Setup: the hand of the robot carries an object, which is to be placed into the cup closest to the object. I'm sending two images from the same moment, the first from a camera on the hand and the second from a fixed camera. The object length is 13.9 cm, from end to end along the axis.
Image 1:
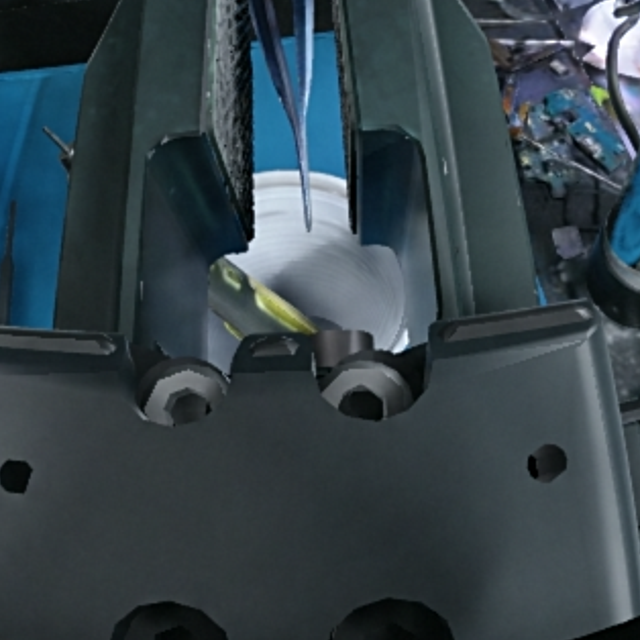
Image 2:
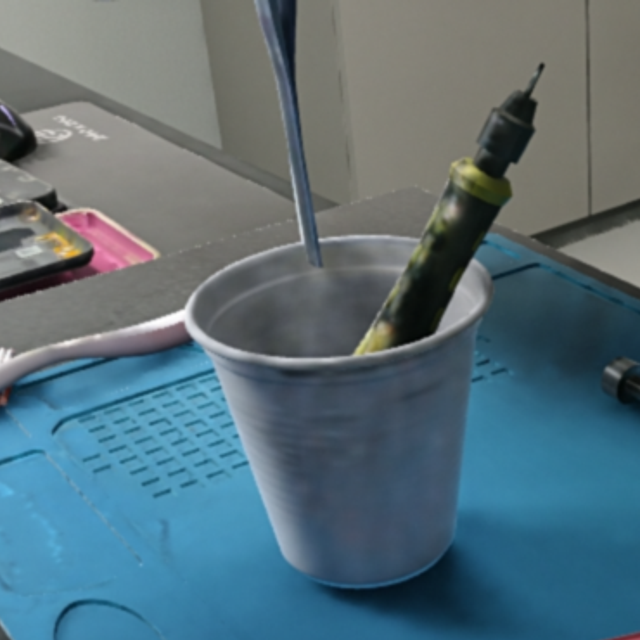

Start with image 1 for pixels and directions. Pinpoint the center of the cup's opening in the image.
(278, 279)

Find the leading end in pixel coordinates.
(309, 218)

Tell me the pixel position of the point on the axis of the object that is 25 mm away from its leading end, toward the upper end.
(302, 158)

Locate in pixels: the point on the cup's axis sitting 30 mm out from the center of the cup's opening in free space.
(264, 209)

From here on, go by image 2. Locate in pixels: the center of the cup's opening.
(339, 292)

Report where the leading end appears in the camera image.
(313, 263)

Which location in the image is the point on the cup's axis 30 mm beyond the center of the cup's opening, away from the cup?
(324, 162)

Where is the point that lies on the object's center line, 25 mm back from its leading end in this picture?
(295, 147)

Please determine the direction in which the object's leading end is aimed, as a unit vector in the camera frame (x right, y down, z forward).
[0.11, 0.88, 0.47]

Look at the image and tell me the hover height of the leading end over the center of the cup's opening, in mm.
12

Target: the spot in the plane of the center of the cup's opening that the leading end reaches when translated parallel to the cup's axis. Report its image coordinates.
(320, 315)

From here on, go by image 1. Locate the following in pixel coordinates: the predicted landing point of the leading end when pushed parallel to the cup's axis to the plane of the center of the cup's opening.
(312, 245)

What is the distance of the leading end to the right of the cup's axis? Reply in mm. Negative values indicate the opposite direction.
+10

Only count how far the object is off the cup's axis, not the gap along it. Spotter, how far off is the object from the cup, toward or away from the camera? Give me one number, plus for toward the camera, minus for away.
-8 mm

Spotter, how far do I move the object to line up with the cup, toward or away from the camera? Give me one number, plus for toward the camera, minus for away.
+8 mm

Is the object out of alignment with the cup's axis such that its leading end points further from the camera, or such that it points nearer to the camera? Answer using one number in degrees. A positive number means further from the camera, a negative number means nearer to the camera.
+4.0

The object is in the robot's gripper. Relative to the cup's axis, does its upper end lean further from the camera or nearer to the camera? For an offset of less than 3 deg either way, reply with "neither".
Nearer

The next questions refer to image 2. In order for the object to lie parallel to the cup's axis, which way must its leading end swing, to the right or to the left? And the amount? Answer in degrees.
1.6 deg left

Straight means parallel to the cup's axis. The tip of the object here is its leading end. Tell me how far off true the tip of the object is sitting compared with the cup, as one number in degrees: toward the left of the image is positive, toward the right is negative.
-1.6°
